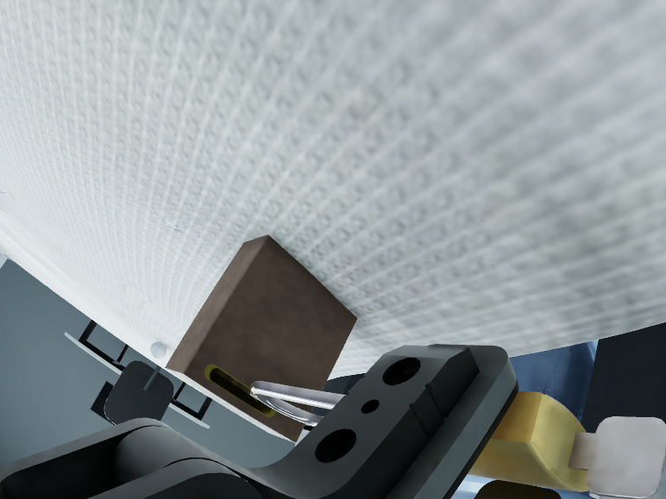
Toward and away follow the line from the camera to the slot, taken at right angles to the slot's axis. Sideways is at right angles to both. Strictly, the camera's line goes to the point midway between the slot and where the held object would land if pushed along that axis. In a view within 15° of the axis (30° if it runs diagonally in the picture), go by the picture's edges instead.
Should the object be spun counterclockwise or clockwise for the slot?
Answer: Clockwise

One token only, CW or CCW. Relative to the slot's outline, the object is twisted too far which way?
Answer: CCW

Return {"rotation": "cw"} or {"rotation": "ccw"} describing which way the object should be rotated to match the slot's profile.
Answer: {"rotation": "cw"}

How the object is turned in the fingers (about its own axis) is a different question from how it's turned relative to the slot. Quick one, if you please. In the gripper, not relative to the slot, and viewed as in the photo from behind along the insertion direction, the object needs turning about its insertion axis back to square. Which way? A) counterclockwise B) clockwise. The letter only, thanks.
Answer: B

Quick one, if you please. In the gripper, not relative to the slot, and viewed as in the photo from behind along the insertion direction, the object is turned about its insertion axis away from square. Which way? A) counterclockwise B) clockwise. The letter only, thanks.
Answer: A

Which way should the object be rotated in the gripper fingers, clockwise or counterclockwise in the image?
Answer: Clockwise
